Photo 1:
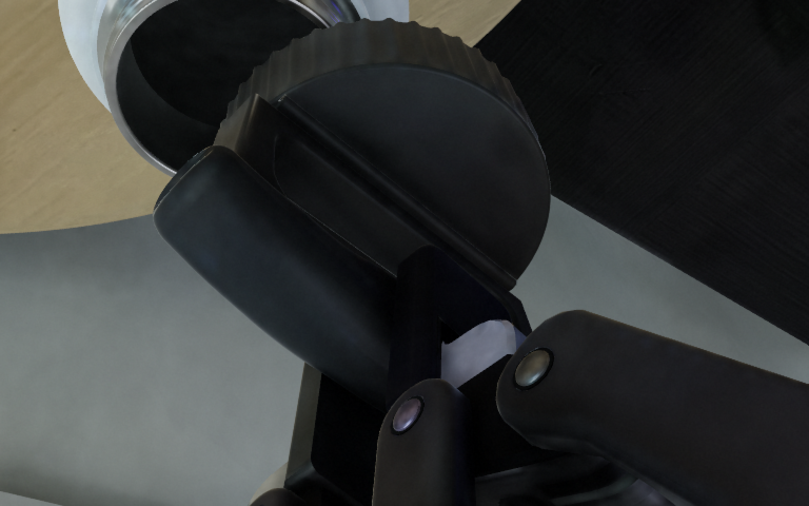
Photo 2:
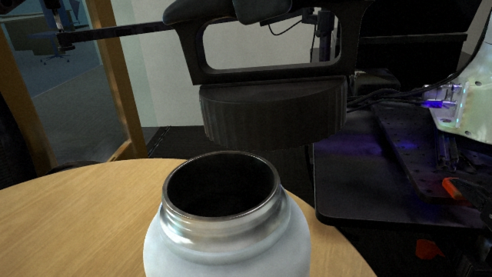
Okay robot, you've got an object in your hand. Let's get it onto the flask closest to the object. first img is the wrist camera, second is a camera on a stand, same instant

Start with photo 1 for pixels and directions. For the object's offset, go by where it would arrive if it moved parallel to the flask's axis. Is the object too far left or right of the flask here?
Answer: right

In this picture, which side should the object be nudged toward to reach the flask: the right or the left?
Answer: It should be nudged toward the left.

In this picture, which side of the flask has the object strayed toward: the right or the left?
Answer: It has strayed toward the right.

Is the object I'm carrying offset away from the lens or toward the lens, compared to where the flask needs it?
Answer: It's offset away from the lens.

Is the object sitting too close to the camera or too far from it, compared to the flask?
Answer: Too far

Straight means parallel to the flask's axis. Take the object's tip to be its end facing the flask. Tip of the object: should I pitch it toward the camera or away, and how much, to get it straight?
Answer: Toward, 6°

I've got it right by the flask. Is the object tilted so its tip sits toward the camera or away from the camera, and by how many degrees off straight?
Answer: Tip away from the camera, 6°
